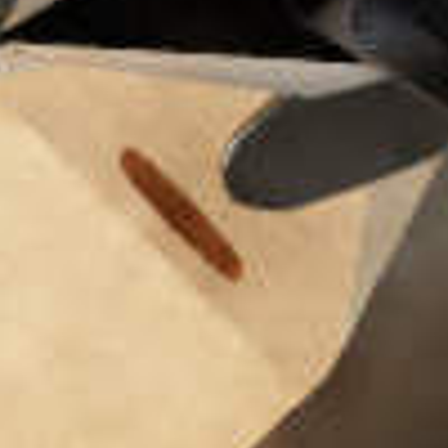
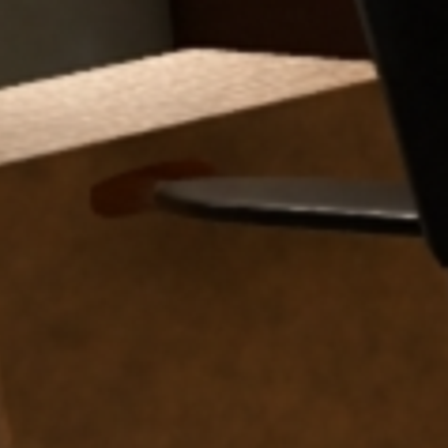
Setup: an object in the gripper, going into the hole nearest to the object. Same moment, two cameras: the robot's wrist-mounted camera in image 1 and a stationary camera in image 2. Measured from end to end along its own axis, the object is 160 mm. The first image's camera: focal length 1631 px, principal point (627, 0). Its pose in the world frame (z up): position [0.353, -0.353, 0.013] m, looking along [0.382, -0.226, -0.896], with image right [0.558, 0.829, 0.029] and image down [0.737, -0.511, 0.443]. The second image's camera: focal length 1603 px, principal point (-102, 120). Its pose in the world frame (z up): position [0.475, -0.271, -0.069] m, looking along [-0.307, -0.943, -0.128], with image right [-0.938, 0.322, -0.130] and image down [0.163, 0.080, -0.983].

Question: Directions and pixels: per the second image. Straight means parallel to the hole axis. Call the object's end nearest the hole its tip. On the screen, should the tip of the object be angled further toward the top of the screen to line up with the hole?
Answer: Yes
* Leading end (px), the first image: (232, 190)
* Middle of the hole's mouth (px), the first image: (183, 215)
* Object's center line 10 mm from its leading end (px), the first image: (324, 135)
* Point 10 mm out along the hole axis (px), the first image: (276, 157)
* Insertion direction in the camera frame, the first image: [-0.83, 0.51, 0.23]
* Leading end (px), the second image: (173, 194)
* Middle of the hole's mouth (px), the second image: (154, 188)
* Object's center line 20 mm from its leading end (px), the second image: (278, 200)
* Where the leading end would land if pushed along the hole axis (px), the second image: (150, 188)
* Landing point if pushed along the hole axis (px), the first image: (186, 219)
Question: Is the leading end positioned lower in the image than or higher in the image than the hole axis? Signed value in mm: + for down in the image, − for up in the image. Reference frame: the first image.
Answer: 0.4
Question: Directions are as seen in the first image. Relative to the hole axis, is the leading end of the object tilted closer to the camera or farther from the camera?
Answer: Farther
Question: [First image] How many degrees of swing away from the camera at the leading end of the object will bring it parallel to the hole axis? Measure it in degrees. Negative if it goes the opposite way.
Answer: -5
